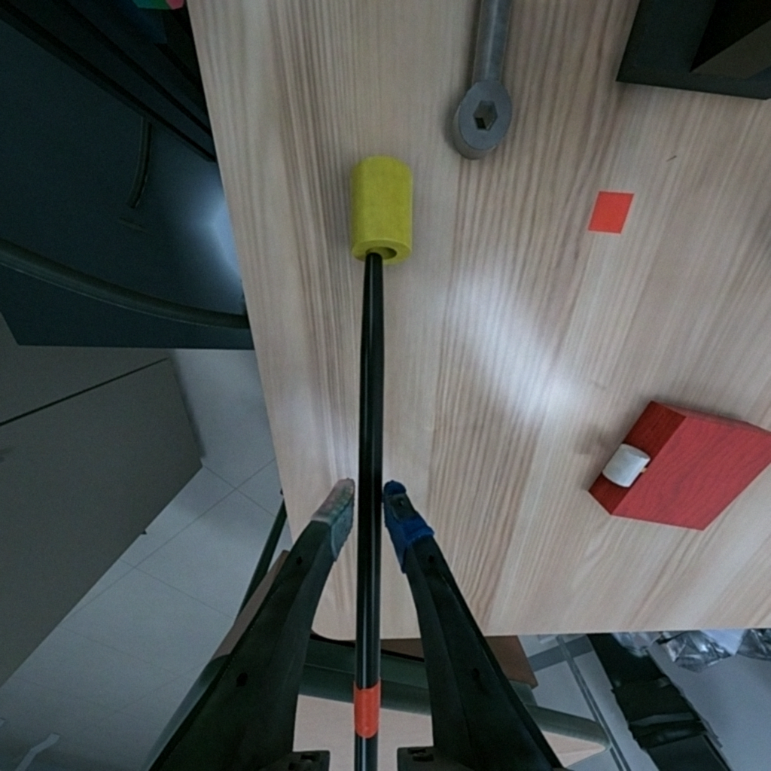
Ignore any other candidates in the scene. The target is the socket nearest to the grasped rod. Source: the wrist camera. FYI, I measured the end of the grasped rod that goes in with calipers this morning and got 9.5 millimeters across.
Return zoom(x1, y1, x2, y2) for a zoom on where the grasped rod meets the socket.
zoom(320, 220, 420, 320)
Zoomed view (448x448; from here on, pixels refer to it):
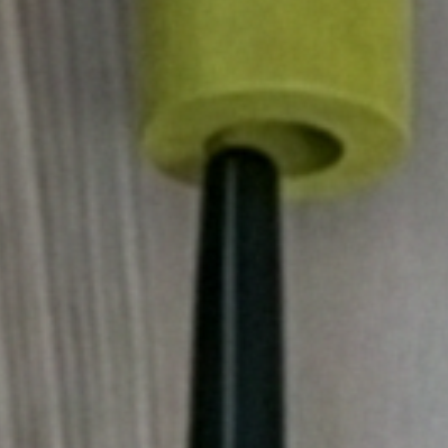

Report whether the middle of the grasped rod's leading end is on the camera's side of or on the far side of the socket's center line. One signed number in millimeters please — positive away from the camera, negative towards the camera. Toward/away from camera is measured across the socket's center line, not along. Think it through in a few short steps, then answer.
Leading end at (241, 152), socket at (273, 150)
Gap along the axis ≈ 0.3 mm
Pushed straight in, it lands at (241, 149)
Its miss has a component of 0.5 px towards the camera
Scale that way ≈ 4.15 px/mm
Offset = 0.5 / 4.15 = 0.1 mm
Final answer: -0.1
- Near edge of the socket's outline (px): (274, 119)
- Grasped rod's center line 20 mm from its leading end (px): (238, 354)
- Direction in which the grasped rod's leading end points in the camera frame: [0.02, -1.00, -0.03]
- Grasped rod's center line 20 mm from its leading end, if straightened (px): (241, 357)
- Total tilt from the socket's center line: 3°
